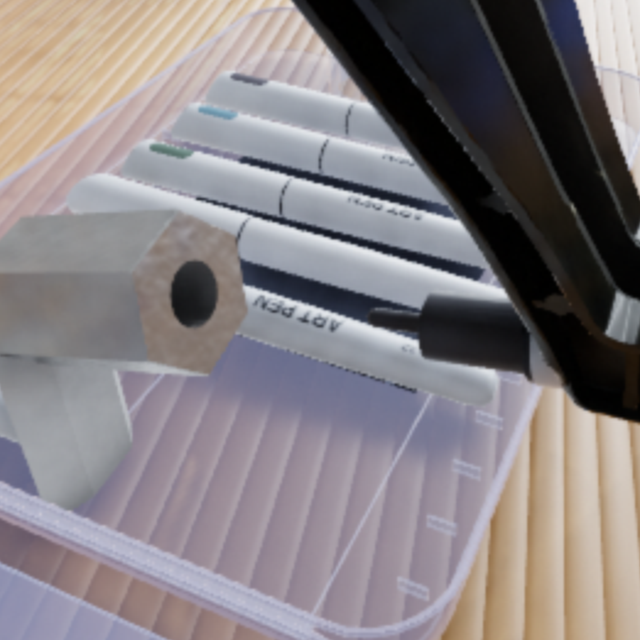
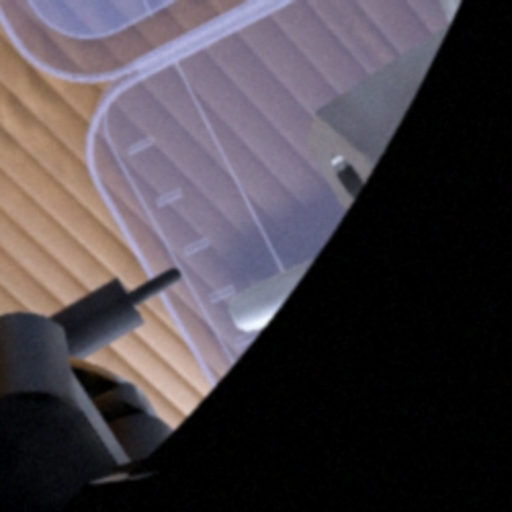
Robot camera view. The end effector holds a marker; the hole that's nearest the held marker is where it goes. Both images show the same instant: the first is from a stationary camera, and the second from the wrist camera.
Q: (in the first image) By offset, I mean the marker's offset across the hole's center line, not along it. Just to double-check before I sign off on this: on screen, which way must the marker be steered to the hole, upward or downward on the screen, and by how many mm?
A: Upward, 2.8 mm
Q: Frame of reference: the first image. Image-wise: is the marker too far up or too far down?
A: Too far down
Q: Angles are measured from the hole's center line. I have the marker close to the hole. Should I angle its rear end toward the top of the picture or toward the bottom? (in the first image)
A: Top
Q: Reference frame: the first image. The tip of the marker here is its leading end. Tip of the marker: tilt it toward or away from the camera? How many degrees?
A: Away, 4°
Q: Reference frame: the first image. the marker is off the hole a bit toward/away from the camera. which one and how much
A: toward, 1.0 mm
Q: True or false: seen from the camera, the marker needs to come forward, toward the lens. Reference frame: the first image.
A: False
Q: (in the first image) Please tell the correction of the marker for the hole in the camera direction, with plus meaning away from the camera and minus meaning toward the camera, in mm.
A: +1.0 mm
